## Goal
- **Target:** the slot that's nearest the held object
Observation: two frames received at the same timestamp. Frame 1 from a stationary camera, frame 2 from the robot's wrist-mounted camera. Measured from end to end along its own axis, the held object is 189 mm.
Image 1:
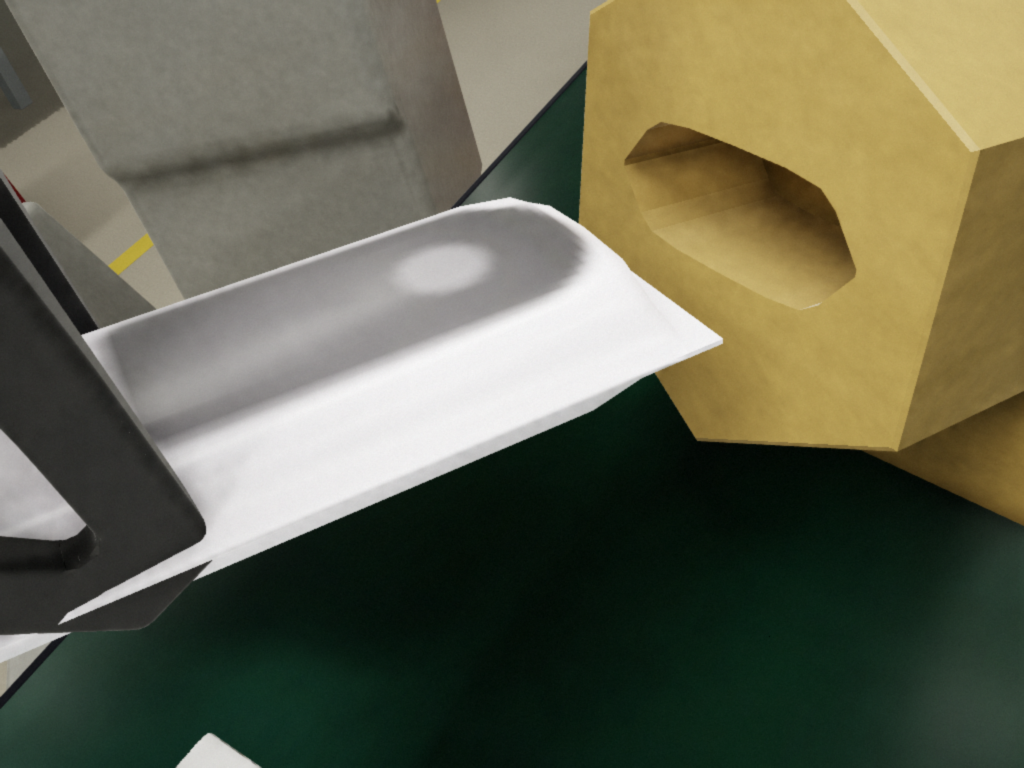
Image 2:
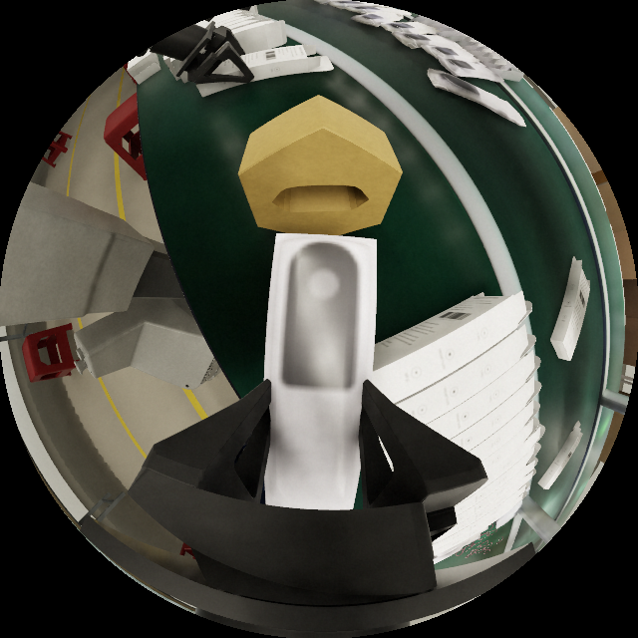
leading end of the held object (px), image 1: x=620, y=264
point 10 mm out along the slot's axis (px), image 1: x=682, y=224
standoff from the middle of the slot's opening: 24.3 mm
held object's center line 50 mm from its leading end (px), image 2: x=320, y=329
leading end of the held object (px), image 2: x=326, y=235
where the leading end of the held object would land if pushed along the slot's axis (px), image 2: x=324, y=202
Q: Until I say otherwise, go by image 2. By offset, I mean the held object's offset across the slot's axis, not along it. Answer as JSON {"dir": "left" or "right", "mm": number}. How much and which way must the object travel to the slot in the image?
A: {"dir": "left", "mm": 1.8}
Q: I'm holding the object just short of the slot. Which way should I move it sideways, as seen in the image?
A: Left.
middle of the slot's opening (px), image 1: x=726, y=211
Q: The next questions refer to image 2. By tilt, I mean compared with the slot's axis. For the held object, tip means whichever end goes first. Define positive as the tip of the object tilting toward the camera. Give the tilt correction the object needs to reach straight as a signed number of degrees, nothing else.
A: -8
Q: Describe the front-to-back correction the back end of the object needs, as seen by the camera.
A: Leaning toward the camera
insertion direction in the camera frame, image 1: [0.84, -0.29, 0.46]
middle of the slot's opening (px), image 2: x=320, y=199
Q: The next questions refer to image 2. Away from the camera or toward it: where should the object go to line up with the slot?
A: Toward it
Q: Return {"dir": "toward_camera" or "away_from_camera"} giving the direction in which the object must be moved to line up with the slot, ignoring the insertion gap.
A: {"dir": "toward_camera"}
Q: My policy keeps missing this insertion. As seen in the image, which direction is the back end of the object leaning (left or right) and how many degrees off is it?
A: Left, 6 degrees
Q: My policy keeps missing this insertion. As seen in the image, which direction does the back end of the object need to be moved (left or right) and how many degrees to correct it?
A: Right, 6 degrees
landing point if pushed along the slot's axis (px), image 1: x=733, y=231
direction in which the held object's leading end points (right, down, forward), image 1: [0.88, -0.36, 0.30]
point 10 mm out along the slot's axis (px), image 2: x=321, y=211
